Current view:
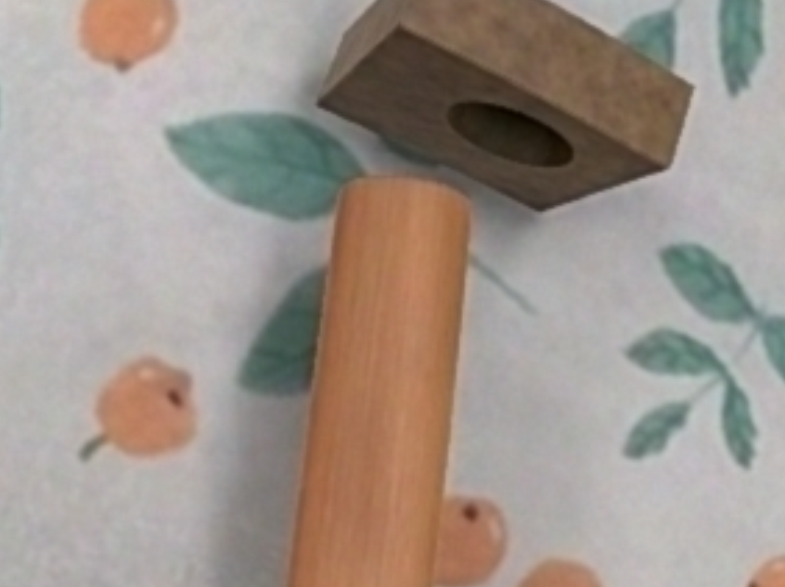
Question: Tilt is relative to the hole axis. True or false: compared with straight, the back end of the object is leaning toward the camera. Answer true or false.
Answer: true
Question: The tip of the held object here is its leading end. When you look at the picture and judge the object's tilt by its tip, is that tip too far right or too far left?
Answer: The tip is too far left.
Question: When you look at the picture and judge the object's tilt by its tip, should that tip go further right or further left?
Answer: The tip should go further right.
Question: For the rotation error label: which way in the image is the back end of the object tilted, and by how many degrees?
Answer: Right, 13°
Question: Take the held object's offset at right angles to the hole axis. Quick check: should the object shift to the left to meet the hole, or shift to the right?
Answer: It should shift to the right.
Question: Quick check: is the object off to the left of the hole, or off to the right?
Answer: It's off to the left.
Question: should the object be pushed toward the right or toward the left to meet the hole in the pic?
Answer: toward the right
